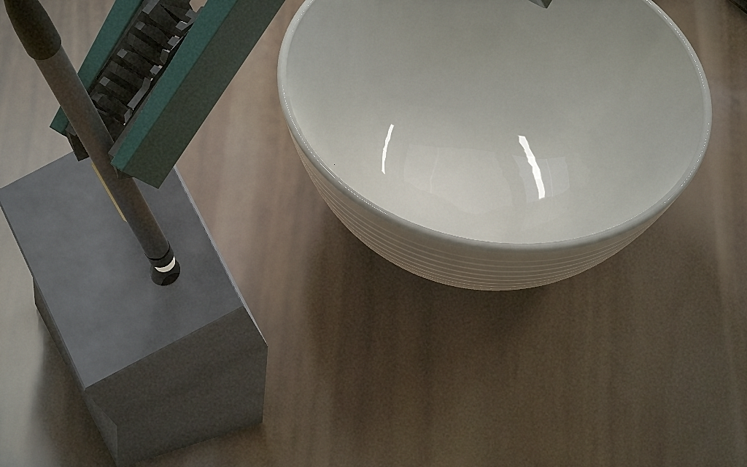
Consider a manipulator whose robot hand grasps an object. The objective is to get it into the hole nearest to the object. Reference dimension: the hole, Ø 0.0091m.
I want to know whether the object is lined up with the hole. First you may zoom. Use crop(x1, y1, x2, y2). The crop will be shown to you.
crop(120, 200, 220, 300)
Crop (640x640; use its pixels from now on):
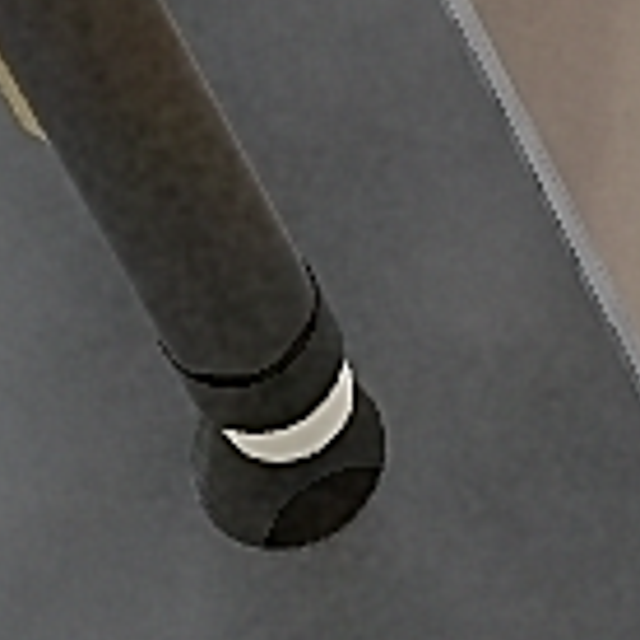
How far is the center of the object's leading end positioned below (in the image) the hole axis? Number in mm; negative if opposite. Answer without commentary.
-1.5
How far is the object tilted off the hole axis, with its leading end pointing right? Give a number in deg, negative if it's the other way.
-1
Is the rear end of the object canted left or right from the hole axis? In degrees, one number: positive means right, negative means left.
1
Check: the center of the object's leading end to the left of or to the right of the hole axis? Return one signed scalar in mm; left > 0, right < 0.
-0.6
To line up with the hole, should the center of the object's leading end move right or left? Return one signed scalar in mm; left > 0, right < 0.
0.6
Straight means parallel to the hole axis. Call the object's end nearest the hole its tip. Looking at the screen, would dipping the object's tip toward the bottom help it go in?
No
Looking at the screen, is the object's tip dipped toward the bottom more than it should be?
Yes
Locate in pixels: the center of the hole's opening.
(287, 455)
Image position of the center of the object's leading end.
(289, 404)
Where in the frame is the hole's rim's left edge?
(189, 461)
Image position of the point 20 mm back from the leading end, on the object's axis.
(184, 214)
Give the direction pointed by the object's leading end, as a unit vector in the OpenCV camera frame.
[0.13, 0.42, 0.90]
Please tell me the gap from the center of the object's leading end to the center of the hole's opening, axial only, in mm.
2.2
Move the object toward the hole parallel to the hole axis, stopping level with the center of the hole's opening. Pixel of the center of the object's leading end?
(301, 423)
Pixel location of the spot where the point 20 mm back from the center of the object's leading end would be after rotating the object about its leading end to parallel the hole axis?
(175, 232)
